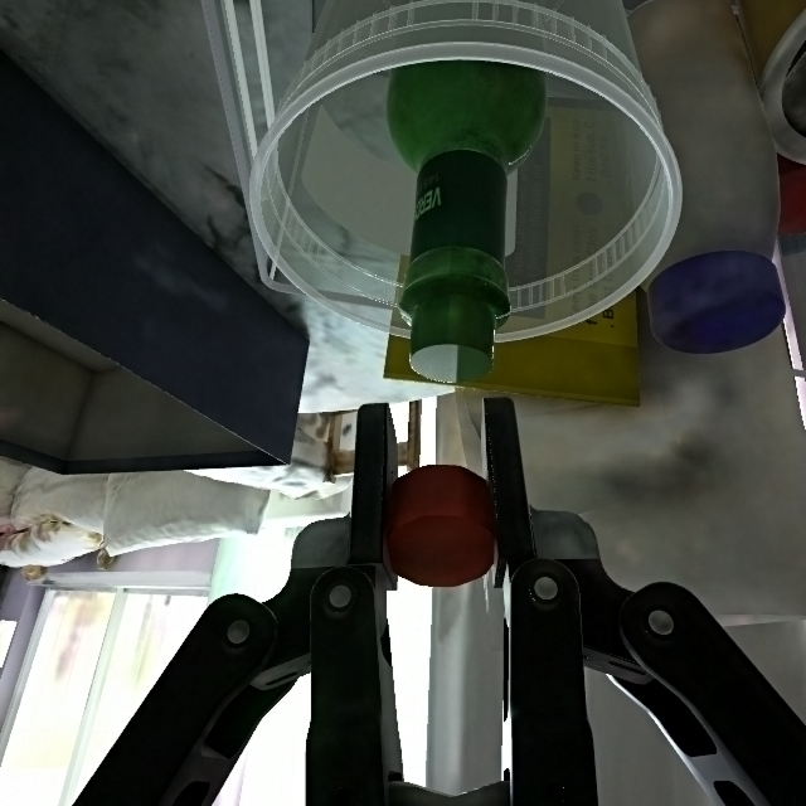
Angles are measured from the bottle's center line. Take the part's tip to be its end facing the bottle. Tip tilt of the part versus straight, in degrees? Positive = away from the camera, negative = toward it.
+30.0°
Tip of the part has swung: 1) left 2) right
1
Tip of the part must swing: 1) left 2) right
2
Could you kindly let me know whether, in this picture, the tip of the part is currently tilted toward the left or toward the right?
The tip is tilted toward the left.
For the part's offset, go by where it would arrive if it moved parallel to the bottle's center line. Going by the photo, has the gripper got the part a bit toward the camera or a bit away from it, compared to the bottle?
A bit away from the camera, 1.9 mm.
